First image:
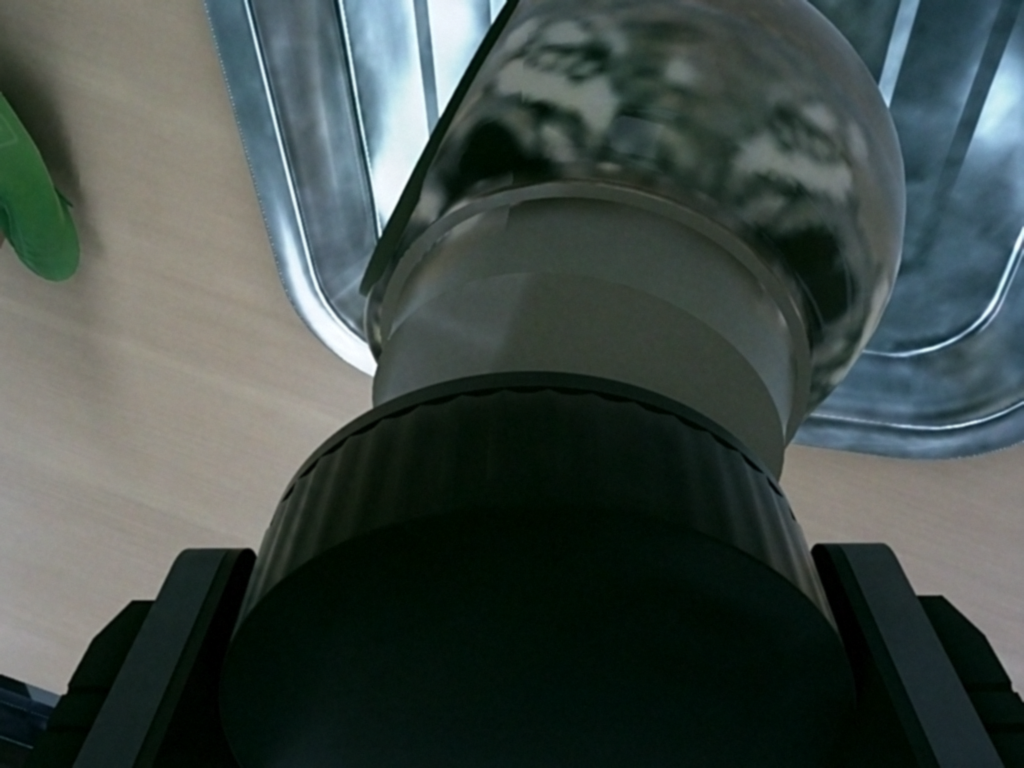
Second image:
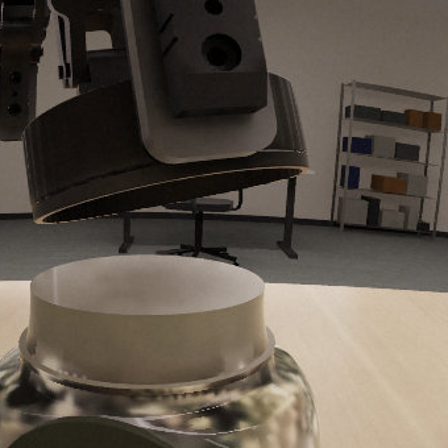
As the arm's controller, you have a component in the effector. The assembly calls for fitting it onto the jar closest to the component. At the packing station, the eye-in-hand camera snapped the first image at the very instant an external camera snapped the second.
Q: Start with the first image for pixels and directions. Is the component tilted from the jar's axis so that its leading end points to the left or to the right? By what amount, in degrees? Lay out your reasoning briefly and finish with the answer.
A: Leading end at (532, 592)
10 mm back along its center line: (532, 661)
If it were straight, that would be at (512, 668)
The difference has a component of 17.2 px to the right
At about 9.09 px/mm, that's 17.2 / 9.09 = 1.9 mm
Its tail end leans asin(1.9 / 10) = 11° that way, so its leading end points to the left
=> left, 11 deg
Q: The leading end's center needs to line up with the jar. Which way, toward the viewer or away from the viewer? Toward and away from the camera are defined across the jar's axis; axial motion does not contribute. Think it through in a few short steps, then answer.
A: The first image: leading end at (532, 592), jar at (566, 445)
The second image: leading end at (172, 194), jar at (147, 278)
Let g be the gap along the axis, d the offset away from the first image's camera, and s the offset to the right in the first image
s ≈ 0.4 mm
In the first image it looks 18.1 mm out along the axis: 0.74 g + 0.68 d = 18.1
In the second image it looks 5.4 mm across the axis (right is positive): 1.0 d - 0.07 s = 5.4
Solving: g = 19.5 mm, d = 5.4 mm
=> toward
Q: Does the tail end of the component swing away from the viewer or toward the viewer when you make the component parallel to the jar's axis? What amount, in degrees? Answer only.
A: away, 11 deg
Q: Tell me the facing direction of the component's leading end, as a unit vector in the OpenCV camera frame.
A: [0.02, -0.54, 0.84]
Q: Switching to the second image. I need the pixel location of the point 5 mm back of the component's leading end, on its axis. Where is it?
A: (168, 173)
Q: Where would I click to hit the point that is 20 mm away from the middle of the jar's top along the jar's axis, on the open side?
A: (148, 193)
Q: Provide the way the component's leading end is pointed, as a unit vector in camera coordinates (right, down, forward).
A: [0.18, 0.95, 0.25]
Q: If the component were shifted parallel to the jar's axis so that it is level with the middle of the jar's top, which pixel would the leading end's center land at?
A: (169, 277)
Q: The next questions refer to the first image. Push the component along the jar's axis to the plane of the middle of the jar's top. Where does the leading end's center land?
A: (563, 471)
